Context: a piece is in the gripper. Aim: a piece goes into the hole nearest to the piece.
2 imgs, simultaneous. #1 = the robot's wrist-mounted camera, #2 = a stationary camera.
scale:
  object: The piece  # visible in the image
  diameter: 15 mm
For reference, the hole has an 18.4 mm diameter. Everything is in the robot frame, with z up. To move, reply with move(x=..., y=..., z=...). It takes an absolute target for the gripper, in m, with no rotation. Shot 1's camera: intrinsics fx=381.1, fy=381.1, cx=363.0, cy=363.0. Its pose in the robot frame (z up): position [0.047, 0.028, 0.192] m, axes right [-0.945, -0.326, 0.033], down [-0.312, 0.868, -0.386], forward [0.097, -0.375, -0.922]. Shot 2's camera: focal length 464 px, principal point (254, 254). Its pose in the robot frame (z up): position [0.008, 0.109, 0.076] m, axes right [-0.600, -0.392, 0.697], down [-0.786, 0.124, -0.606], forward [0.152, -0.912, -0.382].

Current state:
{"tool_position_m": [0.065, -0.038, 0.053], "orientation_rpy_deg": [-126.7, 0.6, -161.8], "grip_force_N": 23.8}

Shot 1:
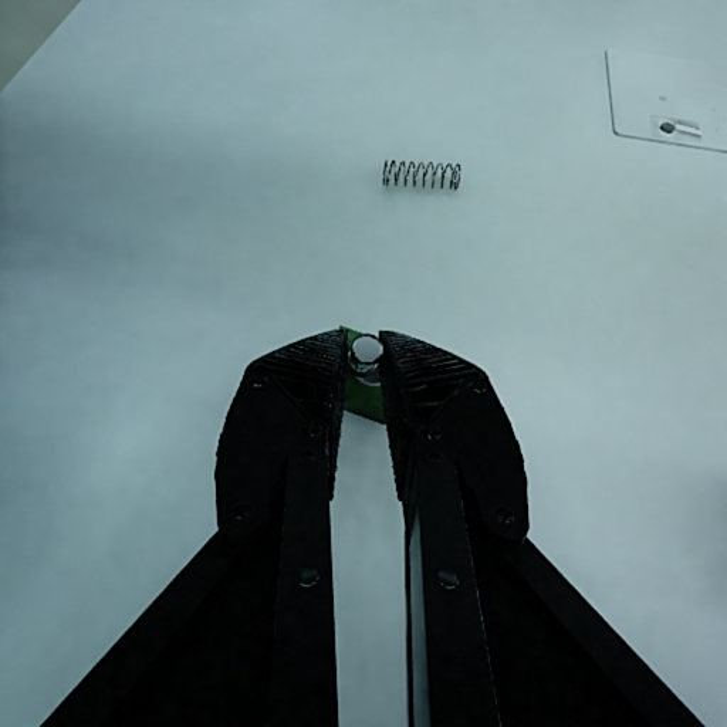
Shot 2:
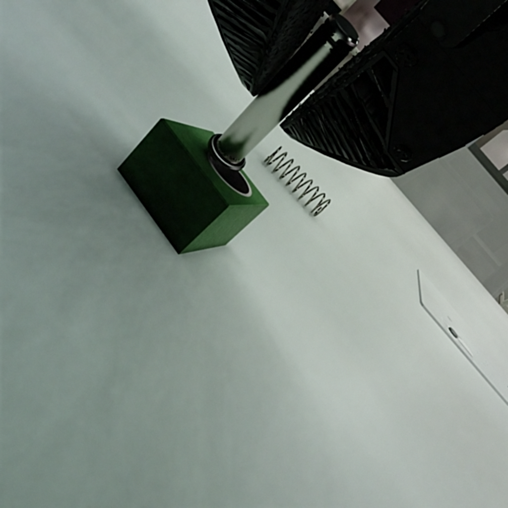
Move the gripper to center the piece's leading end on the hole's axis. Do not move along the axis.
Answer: move(x=0.059, y=-0.040, z=0.053)
